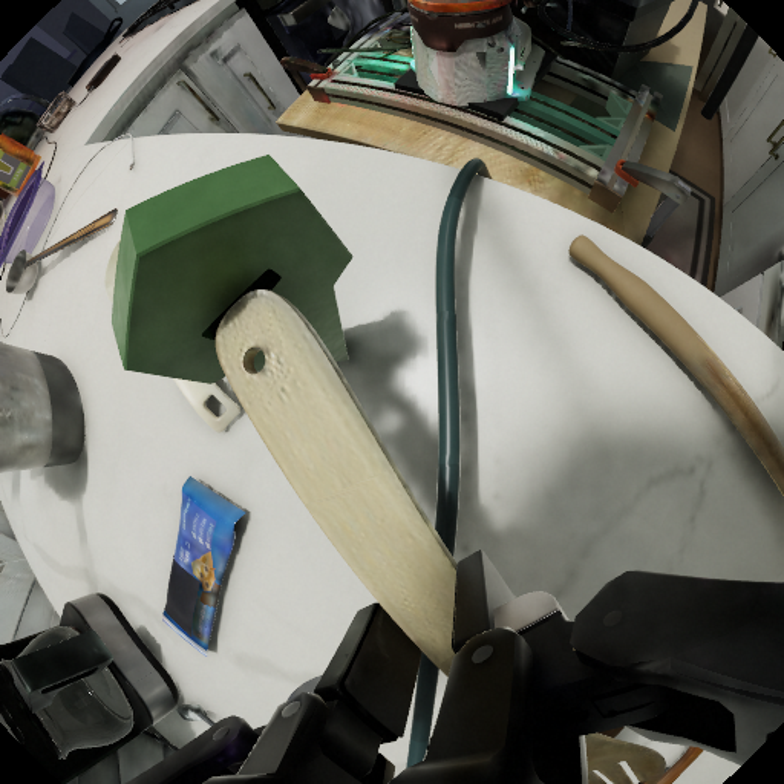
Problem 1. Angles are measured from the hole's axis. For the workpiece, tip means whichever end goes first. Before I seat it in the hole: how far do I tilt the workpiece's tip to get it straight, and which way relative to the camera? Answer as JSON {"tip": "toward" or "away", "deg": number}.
{"tip": "away", "deg": 6}

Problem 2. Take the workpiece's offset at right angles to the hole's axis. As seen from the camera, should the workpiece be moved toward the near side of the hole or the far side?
far

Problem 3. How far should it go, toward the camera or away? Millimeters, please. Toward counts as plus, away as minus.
-4 mm
